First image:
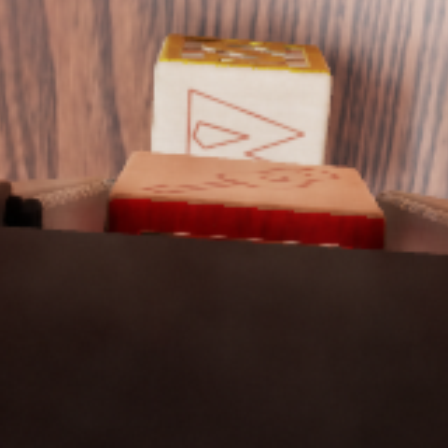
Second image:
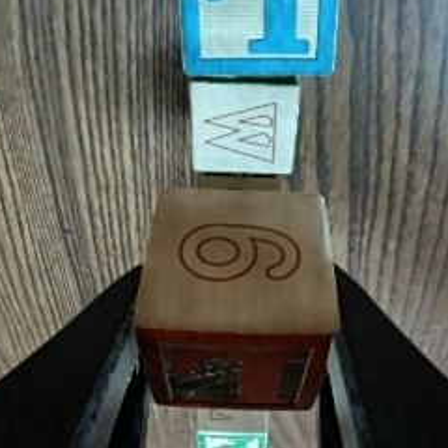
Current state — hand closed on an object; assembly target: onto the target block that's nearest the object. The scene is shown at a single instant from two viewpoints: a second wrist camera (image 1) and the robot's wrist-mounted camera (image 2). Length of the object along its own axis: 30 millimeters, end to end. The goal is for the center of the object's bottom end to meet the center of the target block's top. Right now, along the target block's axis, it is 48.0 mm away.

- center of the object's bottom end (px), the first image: (237, 268)
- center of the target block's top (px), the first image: (239, 152)
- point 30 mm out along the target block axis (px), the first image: (239, 203)
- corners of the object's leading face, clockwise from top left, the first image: (130, 148), (360, 166), (337, 381), (117, 367)
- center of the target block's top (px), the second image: (243, 131)
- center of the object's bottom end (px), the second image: (239, 242)
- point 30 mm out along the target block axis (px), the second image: (240, 199)
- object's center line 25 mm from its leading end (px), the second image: (235, 353)
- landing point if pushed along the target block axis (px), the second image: (244, 119)
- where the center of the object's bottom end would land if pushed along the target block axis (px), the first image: (236, 173)
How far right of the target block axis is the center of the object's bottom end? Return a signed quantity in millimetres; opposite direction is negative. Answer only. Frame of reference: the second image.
0.1
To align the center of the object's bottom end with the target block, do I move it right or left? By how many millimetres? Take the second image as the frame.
left, 0.1 mm
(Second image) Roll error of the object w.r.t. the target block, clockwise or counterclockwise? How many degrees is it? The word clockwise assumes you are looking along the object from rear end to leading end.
clockwise, 1°
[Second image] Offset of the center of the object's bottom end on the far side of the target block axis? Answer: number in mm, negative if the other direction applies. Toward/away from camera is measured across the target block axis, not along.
-3.7
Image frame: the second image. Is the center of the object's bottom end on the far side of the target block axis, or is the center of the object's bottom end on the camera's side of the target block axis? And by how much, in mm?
camera's side, 3.7 mm
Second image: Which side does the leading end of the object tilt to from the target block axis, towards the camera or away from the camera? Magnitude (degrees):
towards, 5°
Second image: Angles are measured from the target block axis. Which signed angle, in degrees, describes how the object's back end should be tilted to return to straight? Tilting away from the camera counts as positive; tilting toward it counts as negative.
-5°
